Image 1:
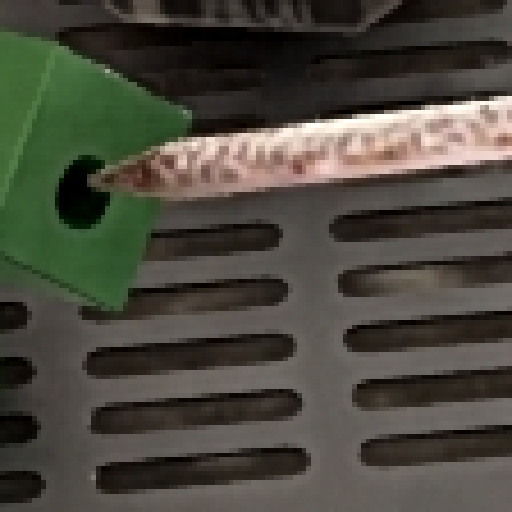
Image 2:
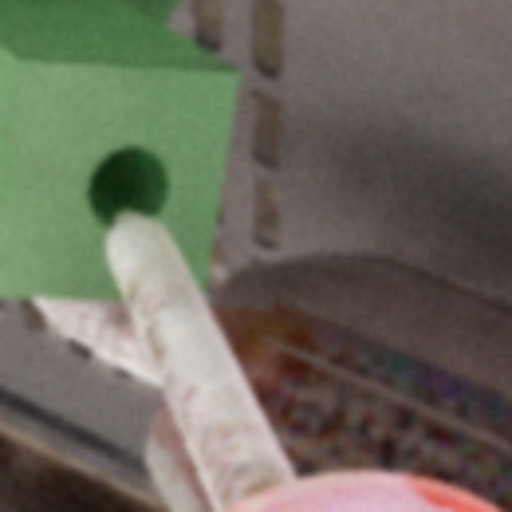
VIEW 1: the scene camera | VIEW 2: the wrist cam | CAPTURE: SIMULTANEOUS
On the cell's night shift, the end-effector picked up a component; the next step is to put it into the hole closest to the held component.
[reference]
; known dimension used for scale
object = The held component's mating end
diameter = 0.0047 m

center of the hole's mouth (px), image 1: (83, 193)
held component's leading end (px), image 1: (92, 181)
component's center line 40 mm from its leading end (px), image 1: (489, 130)
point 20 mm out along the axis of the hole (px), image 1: (258, 236)
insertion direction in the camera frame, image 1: [-0.70, -0.18, 0.69]
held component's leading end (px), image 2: (125, 217)
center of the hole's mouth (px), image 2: (128, 189)
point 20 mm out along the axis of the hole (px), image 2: (245, 269)
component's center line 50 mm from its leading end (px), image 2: (225, 431)
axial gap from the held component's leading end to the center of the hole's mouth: 2.0 mm
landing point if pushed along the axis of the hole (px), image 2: (114, 210)
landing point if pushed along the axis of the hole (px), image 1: (75, 177)

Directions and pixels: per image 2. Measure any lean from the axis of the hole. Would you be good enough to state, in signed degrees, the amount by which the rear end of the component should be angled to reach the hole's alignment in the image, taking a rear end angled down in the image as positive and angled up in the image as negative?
+2°

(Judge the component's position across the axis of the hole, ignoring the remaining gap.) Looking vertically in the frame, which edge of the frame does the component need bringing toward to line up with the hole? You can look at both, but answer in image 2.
The top edge

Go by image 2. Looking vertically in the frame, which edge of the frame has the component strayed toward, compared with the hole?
The bottom edge

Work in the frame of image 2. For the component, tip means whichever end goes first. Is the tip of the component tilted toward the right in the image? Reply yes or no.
yes

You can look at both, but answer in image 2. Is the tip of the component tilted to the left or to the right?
The tip is tilted to the right.
